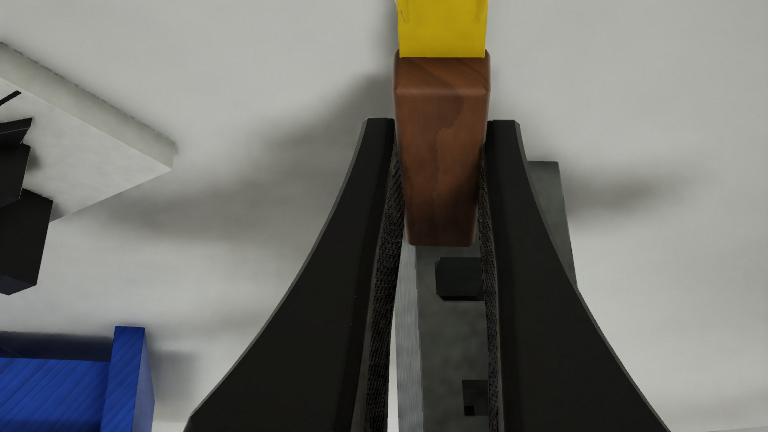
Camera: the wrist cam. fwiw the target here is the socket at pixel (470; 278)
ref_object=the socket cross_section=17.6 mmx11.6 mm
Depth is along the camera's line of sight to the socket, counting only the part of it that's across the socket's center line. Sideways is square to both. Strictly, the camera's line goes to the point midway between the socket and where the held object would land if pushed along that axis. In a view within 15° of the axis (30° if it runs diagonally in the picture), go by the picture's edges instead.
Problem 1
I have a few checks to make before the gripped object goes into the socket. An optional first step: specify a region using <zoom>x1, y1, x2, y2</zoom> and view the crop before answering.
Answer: <zoom>300, 20, 620, 340</zoom>
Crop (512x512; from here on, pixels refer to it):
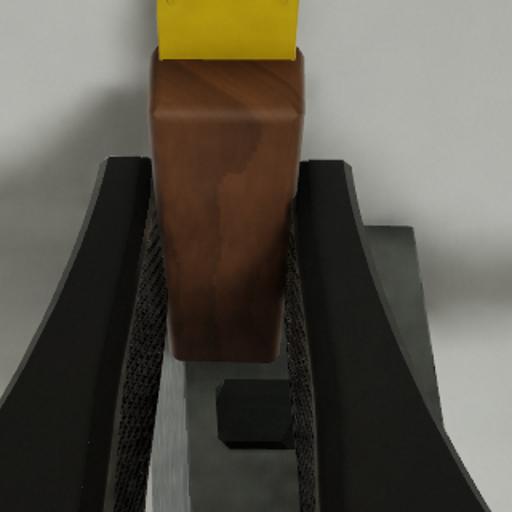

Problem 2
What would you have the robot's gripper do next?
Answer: Tilt the gripped object's tail end 8° right and 4° to the far side, pivoting on its leading end. Turn it 5° counterclockwise, as seen from its tail end. Shift the gripped object 11.3 mm right and 3.8 mm to the near side. Then slide it straight in.
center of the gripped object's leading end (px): [224, 335]
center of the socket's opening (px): [273, 413]
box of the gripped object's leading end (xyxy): [170, 304, 279, 367]
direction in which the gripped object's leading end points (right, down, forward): [0.07, 0.44, 0.89]
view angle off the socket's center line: 25°
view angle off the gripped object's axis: 25°
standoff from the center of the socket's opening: 10.5 mm
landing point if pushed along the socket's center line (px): [214, 364]
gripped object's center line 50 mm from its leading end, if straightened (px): [294, 139]
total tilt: 9°
